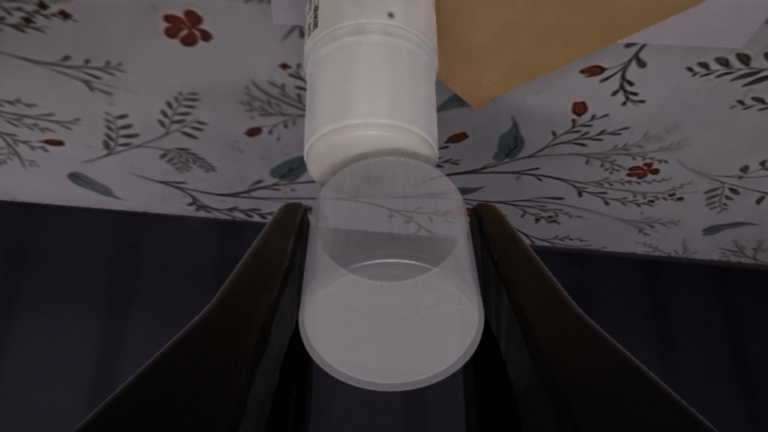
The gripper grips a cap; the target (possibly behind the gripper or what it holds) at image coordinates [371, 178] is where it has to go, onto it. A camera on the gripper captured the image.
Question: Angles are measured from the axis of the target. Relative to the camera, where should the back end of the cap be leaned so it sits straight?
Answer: Away from the camera
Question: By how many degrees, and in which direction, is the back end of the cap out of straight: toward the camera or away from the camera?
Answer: 29°, toward the camera
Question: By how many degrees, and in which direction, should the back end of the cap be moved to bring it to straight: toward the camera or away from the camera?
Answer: 29°, away from the camera
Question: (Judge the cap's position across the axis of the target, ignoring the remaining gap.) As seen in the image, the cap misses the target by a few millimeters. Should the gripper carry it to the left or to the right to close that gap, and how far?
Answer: To the left, 3.0 mm
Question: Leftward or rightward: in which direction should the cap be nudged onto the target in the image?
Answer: Leftward
